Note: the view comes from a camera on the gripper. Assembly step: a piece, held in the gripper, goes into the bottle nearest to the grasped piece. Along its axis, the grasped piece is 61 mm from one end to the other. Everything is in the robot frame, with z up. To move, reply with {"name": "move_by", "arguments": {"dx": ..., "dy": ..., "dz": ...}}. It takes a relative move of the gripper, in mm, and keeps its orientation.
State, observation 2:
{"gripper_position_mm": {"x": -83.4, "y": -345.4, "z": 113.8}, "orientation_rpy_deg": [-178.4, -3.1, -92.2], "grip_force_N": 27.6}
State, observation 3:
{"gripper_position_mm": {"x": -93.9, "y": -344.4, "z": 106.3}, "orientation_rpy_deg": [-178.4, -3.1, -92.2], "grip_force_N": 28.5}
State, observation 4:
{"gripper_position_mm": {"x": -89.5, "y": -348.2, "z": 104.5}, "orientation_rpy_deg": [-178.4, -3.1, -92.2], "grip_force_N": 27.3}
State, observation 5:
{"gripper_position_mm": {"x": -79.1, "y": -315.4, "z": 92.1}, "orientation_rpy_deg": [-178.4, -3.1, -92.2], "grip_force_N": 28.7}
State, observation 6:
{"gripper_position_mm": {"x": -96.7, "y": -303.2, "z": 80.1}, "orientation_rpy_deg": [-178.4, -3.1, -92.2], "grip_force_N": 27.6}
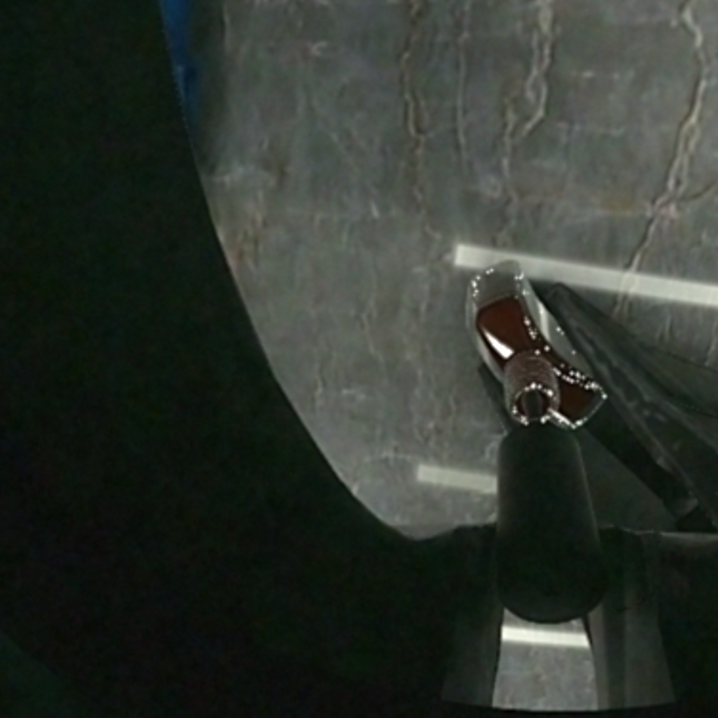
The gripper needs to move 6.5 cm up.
{"name": "move_by", "arguments": {"dx": 0.0, "dy": 0.0, "dz": 65.0}}
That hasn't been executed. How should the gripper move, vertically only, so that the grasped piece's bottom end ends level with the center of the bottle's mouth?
{"name": "move_by", "arguments": {"dx": 0.0, "dy": 0.0, "dz": -1.9}}
